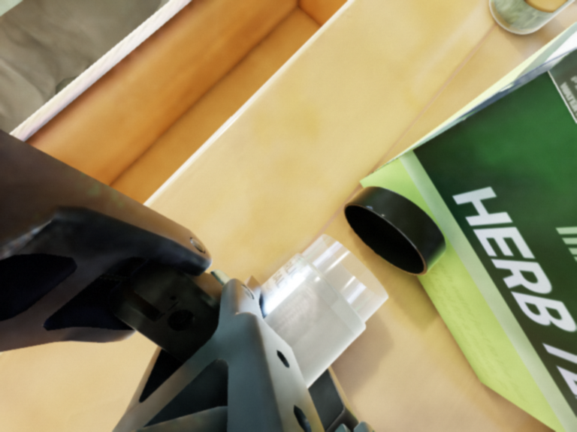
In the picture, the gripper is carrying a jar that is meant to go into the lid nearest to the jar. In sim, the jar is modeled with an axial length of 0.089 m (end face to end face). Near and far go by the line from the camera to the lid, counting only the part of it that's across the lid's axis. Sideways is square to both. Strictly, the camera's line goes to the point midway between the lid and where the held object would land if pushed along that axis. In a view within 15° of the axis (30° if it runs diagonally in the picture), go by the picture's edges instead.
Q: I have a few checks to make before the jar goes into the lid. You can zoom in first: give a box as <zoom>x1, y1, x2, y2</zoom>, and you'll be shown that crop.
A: <zoom>200, 130, 460, 390</zoom>
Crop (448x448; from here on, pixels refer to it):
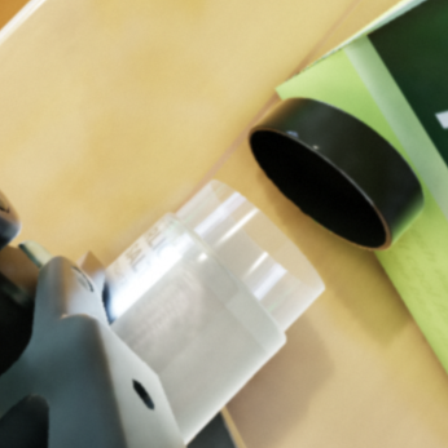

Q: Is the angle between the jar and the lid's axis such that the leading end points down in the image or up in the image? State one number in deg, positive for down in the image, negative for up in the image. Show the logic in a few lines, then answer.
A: Leading end at [261, 233]
30 mm back along its center line: [181, 311]
If it were straight, that would be at [181, 312]
The difference has a component of 0.6 px up in the image
At about 4.07 px/mm, that's 0.6 / 4.07 = 0.1 mm
Its back end leans asin(0.1 / 30) = 0° that way
Answer: 0

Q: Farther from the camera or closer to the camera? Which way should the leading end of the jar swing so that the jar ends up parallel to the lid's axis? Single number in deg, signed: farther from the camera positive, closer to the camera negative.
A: 0

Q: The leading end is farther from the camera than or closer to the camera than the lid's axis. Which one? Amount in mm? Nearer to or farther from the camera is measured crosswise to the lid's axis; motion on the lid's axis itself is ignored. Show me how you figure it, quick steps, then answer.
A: Leading end at [261, 233], lid at [309, 188]
Gap along the axis ≈ 17.7 mm
Pushed straight in, it lands at [306, 189]
Its miss has a component of 2.6 px farther from the camera
Scale that way ≈ 1.21 px/mm
Offset = 2.6 / 1.21 = 2.1 mm
Answer: 2.1 mm farther

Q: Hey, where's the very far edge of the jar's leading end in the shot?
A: [254, 240]

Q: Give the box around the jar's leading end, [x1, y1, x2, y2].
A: [210, 179, 324, 291]

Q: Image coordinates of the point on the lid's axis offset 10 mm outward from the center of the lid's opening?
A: [283, 213]

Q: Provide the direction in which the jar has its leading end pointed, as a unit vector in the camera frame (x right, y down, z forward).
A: [0.74, -0.66, 0.12]

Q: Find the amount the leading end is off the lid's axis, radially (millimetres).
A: 2.1
